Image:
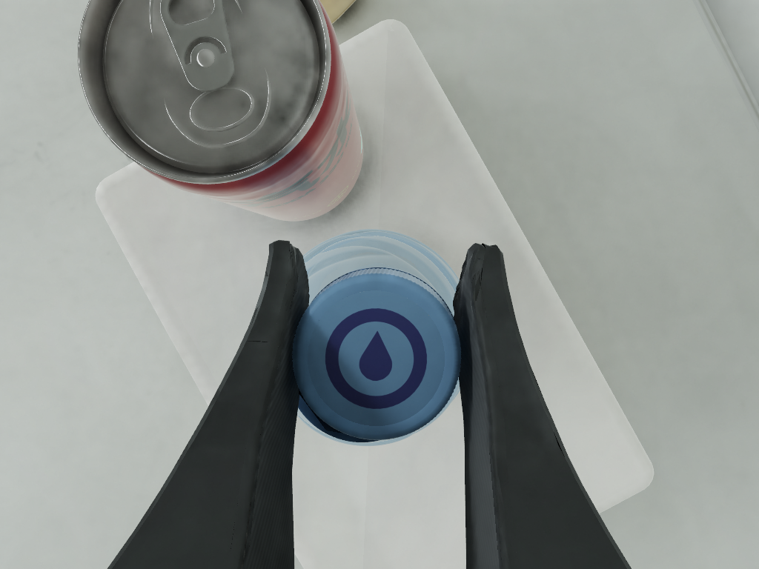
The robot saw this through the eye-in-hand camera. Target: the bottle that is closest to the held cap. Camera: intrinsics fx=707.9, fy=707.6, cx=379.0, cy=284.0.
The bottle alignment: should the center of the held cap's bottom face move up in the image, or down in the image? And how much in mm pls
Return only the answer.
6.7 mm down
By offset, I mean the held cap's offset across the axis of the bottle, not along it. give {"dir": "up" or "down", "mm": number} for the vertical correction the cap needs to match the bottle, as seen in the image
{"dir": "down", "mm": 6.7}
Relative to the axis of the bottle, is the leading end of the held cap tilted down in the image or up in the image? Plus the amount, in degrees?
3° up
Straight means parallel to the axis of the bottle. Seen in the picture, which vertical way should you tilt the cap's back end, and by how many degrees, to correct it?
Up, 3°
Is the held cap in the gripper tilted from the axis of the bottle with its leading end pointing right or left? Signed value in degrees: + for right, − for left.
+1
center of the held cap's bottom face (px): (378, 345)
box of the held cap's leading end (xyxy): [300, 267, 458, 423]
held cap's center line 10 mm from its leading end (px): (376, 355)
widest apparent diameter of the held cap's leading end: 159 px
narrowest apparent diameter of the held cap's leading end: 156 px
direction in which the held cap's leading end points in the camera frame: [0.04, -0.09, 1.00]
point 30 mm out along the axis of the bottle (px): (349, 408)
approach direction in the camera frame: [0.02, -0.04, 1.00]
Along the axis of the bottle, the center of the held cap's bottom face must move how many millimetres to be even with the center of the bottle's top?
Hard to tell from nearly end-on: roughly 0 to 6 mm. A look from the side would settle it.
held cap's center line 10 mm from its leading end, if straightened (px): (377, 352)
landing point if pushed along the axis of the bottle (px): (379, 343)
